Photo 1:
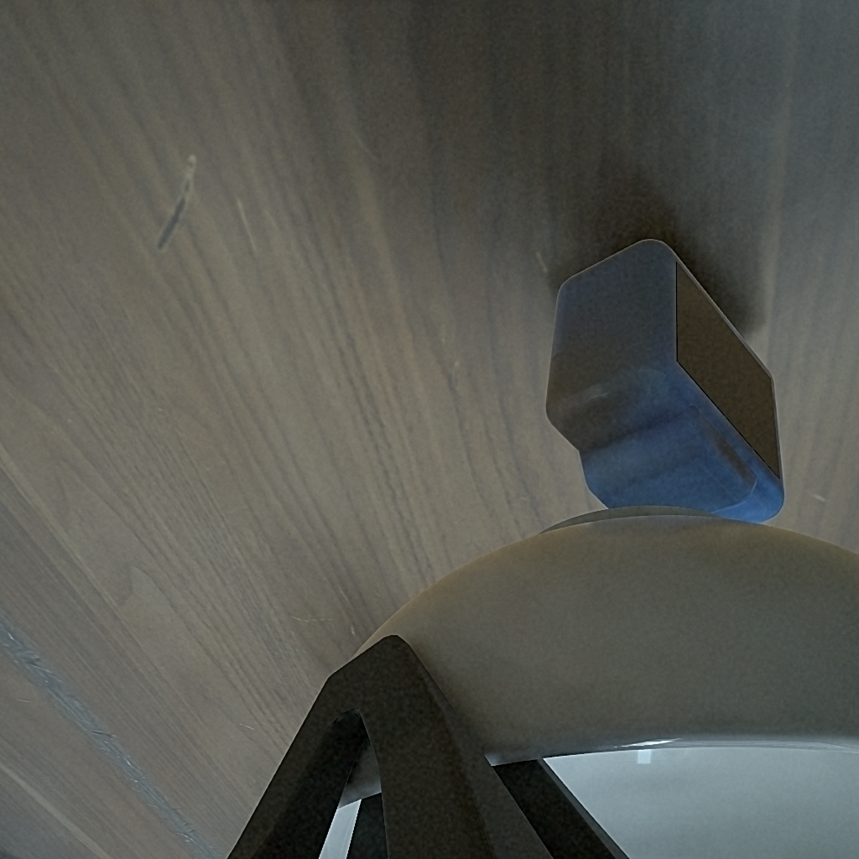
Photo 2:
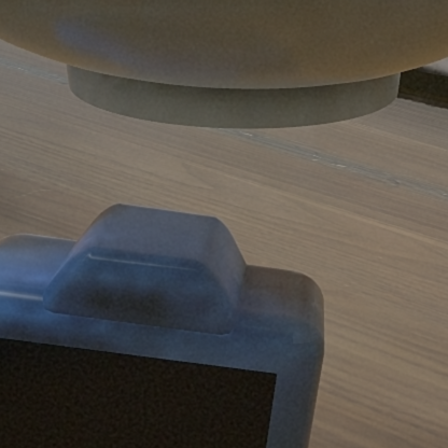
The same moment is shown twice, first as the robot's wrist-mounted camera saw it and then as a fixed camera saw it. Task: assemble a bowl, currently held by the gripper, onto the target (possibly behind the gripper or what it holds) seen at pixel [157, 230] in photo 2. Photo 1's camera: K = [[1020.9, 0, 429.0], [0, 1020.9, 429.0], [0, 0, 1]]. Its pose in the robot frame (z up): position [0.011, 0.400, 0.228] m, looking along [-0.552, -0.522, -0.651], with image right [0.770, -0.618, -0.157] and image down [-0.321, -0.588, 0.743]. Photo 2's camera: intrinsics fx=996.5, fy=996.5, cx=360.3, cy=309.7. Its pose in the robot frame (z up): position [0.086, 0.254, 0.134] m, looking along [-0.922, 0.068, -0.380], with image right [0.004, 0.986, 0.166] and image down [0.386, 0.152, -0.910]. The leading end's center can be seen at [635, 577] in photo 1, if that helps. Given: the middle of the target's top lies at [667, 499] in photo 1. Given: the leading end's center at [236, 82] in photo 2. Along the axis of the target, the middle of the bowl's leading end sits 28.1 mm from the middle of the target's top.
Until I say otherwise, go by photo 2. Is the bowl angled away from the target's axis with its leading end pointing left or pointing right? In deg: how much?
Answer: 7° right

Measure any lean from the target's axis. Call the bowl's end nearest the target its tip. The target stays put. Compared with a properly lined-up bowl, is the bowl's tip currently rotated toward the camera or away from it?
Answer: The tip is rotated 3° away from the camera.

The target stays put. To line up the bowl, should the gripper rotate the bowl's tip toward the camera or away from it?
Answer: Rotate the tip 3° toward the camera.
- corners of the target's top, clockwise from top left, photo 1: [588, 493], [700, 452], [748, 505], [637, 541]
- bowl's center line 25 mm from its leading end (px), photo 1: [646, 686]
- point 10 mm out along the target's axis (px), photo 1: [666, 533]
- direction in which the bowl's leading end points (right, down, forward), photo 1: [0.03, -0.78, 0.62]
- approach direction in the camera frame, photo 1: [0.16, -0.74, 0.65]
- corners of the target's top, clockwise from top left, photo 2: [111, 197], [226, 214], [210, 269], [76, 250]
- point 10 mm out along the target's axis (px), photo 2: [162, 177]
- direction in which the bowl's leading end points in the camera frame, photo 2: [-0.05, 0.89, 0.45]
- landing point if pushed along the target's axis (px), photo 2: [218, 237]
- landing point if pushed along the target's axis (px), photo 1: [638, 476]
